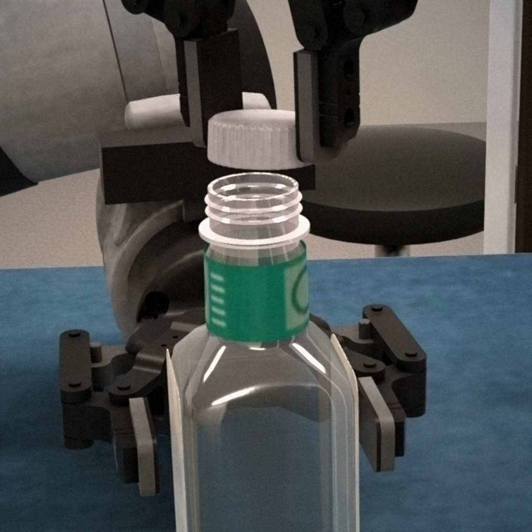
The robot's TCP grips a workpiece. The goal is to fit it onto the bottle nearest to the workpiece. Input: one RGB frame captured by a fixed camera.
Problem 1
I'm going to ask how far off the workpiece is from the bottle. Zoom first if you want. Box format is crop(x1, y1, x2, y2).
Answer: crop(200, 90, 380, 270)
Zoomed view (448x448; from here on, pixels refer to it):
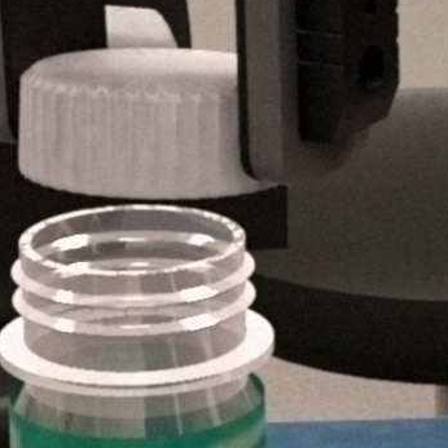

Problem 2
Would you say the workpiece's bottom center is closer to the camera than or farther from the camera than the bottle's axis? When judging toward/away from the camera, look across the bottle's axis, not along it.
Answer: farther

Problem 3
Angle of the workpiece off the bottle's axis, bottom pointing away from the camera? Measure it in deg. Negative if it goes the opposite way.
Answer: -6

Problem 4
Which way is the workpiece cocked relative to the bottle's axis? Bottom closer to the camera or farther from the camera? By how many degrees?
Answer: closer, 6°

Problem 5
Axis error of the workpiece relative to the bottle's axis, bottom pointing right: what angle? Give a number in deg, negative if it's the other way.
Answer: -3

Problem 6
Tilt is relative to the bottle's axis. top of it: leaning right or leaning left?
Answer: right

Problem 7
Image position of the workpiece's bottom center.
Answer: [156, 171]

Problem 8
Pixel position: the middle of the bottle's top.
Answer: [132, 238]

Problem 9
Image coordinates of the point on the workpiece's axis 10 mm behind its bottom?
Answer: [157, 98]

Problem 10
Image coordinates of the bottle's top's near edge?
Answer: [132, 275]

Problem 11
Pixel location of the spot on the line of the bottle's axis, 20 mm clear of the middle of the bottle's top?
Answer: [127, 95]

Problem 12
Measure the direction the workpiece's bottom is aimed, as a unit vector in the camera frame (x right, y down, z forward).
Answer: [-0.02, 0.96, 0.26]

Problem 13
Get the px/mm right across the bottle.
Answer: 7.5

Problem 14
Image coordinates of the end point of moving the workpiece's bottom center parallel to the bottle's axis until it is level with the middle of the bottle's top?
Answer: [157, 228]
